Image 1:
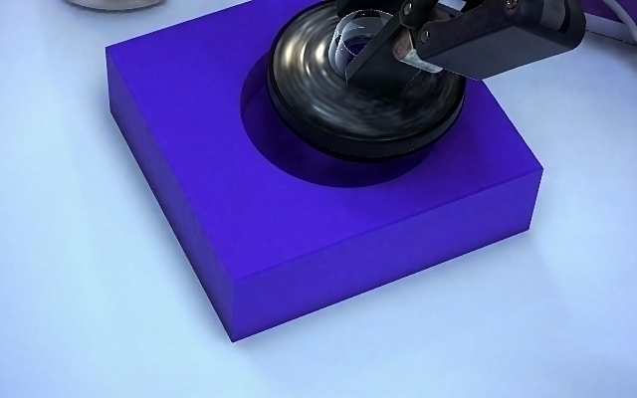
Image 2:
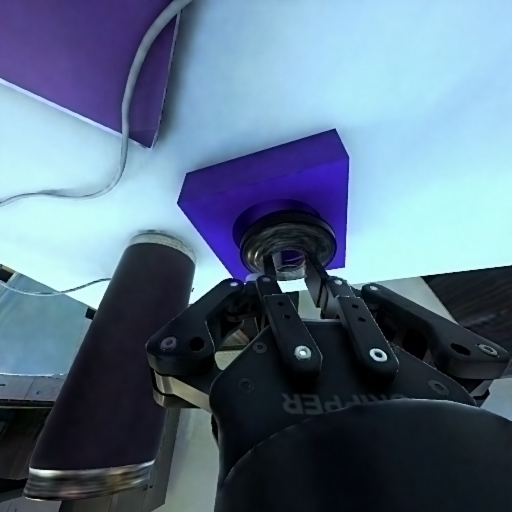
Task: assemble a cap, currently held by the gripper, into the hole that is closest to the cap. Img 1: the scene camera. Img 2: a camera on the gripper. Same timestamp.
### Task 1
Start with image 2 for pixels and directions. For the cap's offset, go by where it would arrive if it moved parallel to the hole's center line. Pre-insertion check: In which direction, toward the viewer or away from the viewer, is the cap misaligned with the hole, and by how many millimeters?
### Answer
Toward the viewer, 5.8 mm

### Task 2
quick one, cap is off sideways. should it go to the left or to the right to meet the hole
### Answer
to the left

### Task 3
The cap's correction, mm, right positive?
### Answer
-6.6 mm
